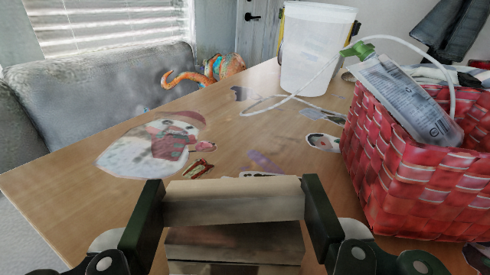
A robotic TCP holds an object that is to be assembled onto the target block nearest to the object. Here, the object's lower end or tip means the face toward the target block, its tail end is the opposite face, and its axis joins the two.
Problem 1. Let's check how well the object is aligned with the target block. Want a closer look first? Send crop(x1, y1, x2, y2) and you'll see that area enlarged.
crop(120, 35, 360, 275)
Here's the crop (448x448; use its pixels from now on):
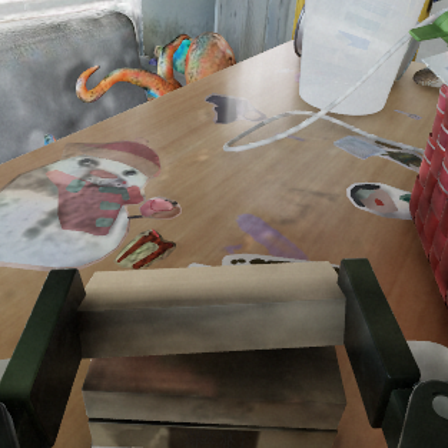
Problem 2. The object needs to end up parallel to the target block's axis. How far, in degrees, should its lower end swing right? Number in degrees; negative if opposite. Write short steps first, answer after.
Lower end at (215, 327)
10 mm back along its center line: (213, 297)
If it were straight, that would be at (216, 305)
The difference has a component of 3.7 px left
At about 3.45 px/mm, that's 3.7 / 3.45 = 1.1 mm
Its tail end leans asin(1.1 / 10) = 6° that way, so its lower end points right
Final answer: -6
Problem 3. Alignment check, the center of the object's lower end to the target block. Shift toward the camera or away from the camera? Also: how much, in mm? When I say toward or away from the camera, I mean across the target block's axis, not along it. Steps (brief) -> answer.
Lower end at (215, 327), target block at (217, 358)
Gap along the axis ≈ 8.8 mm
Pushed straight on, it lands at (213, 346)
Its miss has a component of 12.2 px away from the camera
Scale that way ≈ 2.84 px/mm
Offset = 12.2 / 2.84 = 4.3 mm
Final answer: 4.3 mm toward
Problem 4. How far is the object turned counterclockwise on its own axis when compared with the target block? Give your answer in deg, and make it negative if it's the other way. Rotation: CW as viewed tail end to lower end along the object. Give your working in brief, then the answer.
Across its lower end, its midline runs from (88, 334) to (338, 321)
Matched to the target block, that would run from (90, 330) to (340, 324)
So it's rolled about 3° counterclockwise
Final answer: 3
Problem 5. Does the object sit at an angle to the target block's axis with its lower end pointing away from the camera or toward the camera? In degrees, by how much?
20° toward
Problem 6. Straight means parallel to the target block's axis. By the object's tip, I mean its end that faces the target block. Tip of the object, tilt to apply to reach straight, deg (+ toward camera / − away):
-20°
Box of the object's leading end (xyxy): [76, 301, 351, 360]
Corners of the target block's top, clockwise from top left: (103, 318), (333, 331), (349, 405), (79, 391)
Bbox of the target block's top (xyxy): [79, 318, 349, 405]
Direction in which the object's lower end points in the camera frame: [0.03, 0.97, 0.25]
